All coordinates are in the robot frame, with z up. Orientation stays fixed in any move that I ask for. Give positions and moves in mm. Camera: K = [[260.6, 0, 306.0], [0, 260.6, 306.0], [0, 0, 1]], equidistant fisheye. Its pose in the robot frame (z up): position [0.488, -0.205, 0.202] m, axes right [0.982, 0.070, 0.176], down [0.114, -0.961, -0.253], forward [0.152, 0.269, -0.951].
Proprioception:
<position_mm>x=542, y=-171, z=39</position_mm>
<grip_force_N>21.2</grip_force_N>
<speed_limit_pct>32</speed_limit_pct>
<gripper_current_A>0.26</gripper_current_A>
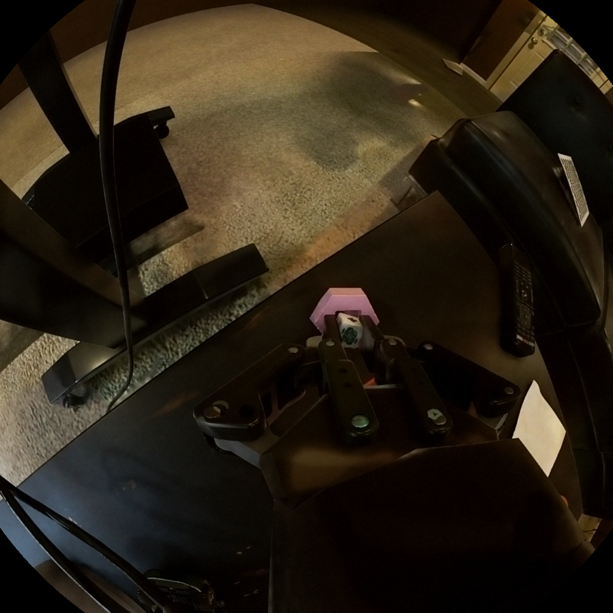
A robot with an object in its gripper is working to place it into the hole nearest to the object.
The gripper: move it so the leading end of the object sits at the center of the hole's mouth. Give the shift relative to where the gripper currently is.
x=2, y=2, z=-1

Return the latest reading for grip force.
21.2 N
